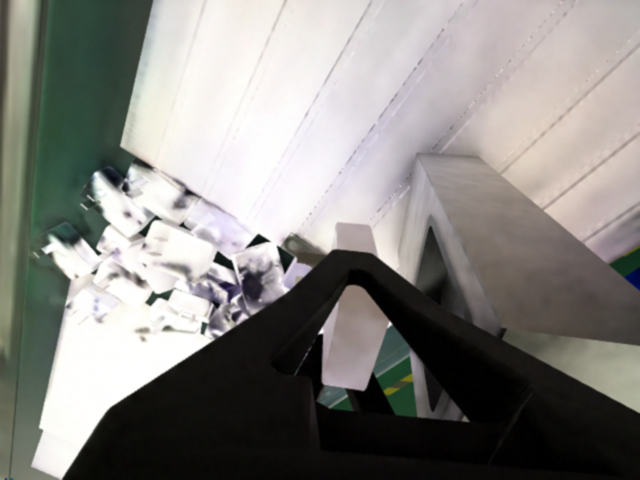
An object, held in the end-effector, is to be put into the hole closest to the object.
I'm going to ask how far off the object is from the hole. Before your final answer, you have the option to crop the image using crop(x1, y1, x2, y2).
crop(210, 120, 570, 480)
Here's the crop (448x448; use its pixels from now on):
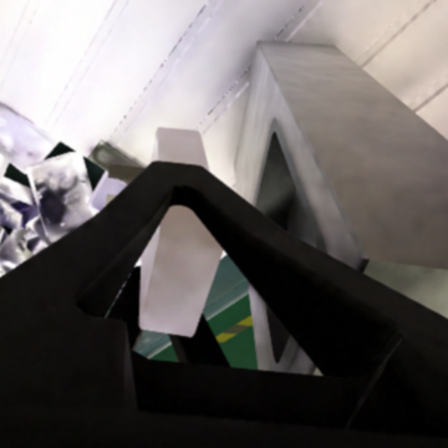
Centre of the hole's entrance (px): (274, 232)
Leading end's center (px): (196, 221)
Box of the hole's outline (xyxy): [251, 126, 320, 371]
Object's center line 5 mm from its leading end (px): (180, 219)
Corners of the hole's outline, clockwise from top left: (273, 126), (320, 256), (275, 371), (251, 220)
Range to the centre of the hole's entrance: 11.7 cm
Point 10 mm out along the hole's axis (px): (240, 228)
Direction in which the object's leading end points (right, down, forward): [0.99, 0.13, 0.03]
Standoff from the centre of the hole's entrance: 23.0 mm
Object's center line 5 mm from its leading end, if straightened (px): (179, 219)
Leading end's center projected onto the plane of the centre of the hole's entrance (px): (274, 231)
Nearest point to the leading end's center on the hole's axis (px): (196, 223)

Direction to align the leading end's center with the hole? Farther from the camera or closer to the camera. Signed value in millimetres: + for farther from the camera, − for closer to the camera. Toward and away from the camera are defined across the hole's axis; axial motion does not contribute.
-0.1

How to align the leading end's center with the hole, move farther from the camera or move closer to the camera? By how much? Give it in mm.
0.1 mm closer

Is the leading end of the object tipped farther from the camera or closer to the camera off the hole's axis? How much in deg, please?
9.6 degrees farther

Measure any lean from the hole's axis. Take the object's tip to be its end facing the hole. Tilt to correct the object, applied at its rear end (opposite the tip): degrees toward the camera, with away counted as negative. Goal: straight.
-9.6°
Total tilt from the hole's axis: 9.6 degrees
